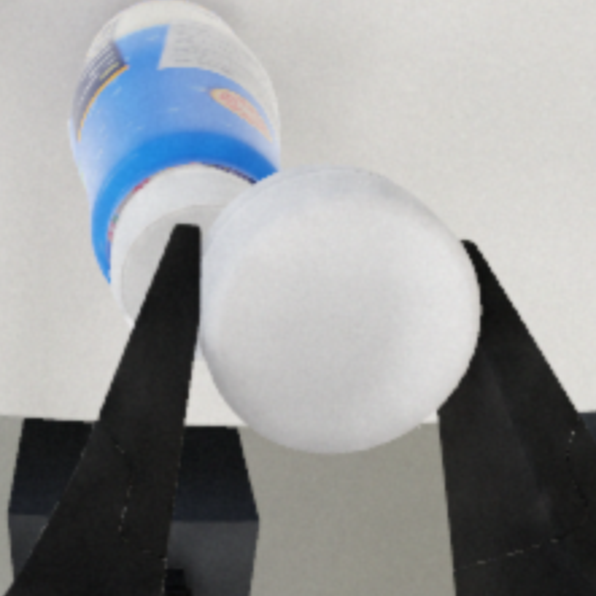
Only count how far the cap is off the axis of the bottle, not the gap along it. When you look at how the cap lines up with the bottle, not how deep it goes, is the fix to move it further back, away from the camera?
Yes
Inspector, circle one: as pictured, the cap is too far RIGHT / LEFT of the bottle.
Right
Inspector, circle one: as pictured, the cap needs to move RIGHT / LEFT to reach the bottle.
Left
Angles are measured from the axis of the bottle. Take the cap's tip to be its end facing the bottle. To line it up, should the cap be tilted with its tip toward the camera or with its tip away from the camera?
Tilt it 6° with its tip toward the camera.
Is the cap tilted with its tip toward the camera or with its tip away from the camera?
It's tilted 6° with its tip away from the camera.
